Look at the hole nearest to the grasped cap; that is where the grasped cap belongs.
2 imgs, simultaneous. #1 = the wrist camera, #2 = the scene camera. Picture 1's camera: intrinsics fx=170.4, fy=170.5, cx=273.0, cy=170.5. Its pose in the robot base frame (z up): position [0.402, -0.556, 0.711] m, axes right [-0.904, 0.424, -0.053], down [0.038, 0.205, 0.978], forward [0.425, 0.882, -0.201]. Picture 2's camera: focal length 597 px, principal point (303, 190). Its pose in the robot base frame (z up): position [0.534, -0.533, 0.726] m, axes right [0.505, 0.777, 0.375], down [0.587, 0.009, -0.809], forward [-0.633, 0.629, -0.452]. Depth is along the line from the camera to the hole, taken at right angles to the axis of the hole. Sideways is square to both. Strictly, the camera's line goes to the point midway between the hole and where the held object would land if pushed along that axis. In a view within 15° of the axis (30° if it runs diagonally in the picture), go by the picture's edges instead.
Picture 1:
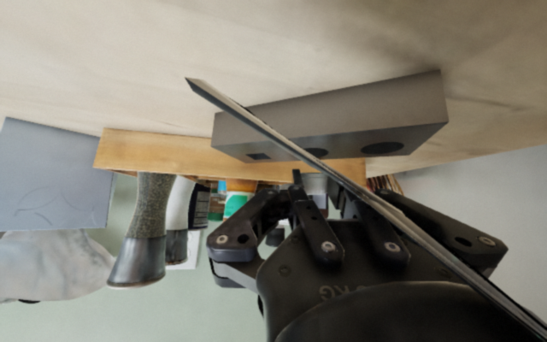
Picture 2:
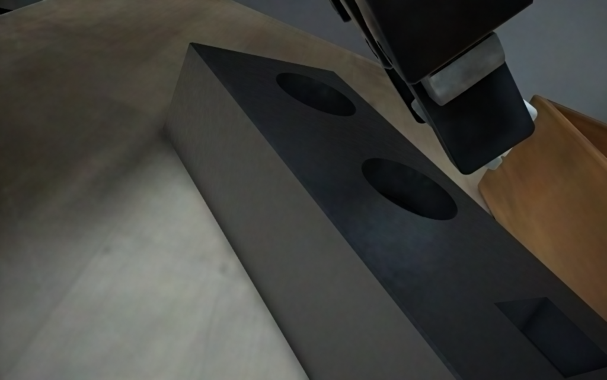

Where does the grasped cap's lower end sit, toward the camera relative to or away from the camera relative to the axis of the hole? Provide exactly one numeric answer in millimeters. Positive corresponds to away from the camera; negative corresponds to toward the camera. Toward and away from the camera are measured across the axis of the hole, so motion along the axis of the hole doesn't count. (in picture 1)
+5.0
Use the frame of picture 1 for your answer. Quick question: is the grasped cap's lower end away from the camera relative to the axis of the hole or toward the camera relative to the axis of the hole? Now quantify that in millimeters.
away, 5.0 mm
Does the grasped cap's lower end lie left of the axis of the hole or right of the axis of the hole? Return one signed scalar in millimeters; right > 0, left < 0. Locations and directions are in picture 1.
+0.2
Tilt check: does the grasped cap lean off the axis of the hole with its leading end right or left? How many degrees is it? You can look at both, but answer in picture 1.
0°
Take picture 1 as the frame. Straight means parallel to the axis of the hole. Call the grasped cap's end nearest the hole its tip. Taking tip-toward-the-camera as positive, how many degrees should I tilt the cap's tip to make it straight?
-13 degrees
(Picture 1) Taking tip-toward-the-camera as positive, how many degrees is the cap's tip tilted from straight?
13 degrees
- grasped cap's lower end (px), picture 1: (312, 173)
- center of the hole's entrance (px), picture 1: (311, 153)
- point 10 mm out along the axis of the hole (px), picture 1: (311, 163)
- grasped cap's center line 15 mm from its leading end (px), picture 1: (311, 188)
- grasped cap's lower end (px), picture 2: (452, 136)
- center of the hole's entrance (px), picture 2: (409, 187)
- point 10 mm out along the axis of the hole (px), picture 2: (425, 159)
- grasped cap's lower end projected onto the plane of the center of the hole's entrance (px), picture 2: (422, 189)
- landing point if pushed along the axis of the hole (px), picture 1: (312, 154)
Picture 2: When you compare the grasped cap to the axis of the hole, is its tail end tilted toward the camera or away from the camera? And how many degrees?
away, 9°
